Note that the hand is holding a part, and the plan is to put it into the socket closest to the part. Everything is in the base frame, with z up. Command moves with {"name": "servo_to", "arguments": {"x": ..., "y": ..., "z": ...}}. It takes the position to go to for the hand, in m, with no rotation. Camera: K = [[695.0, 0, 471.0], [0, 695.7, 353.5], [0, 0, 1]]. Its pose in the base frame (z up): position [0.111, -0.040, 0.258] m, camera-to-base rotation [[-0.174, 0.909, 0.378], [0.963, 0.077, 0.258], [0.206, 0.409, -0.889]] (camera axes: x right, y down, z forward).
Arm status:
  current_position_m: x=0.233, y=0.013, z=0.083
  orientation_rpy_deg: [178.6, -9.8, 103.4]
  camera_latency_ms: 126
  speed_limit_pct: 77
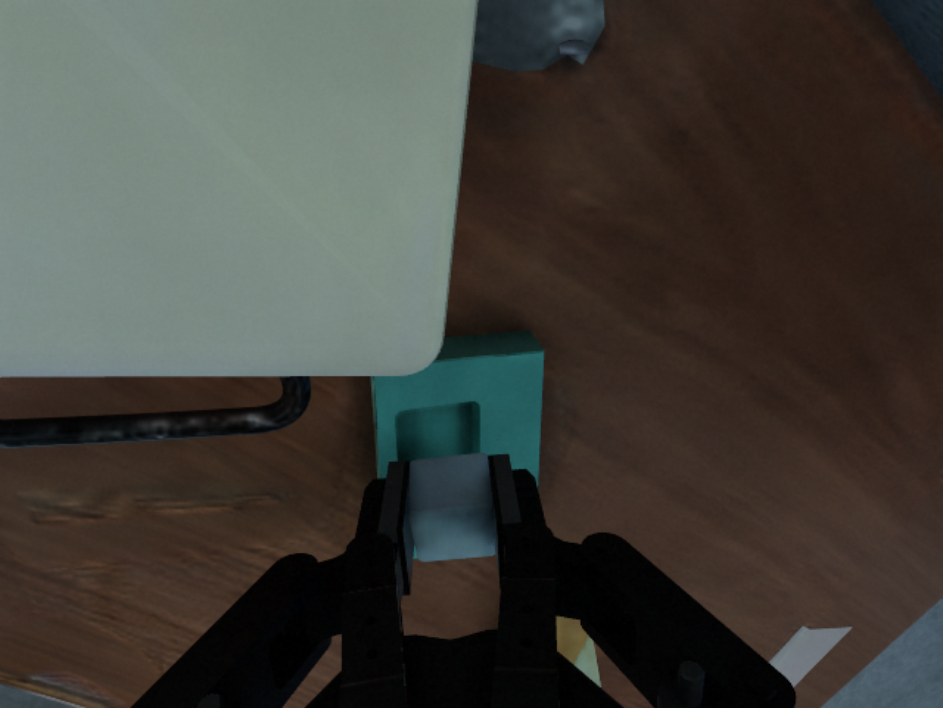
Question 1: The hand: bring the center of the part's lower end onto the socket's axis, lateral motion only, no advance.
{"name": "servo_to", "arguments": {"x": 0.236, "y": 0.014, "z": 0.083}}
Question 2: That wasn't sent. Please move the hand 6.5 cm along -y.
{"name": "servo_to", "arguments": {"x": 0.233, "y": -0.052, "z": 0.083}}
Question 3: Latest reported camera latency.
126 ms
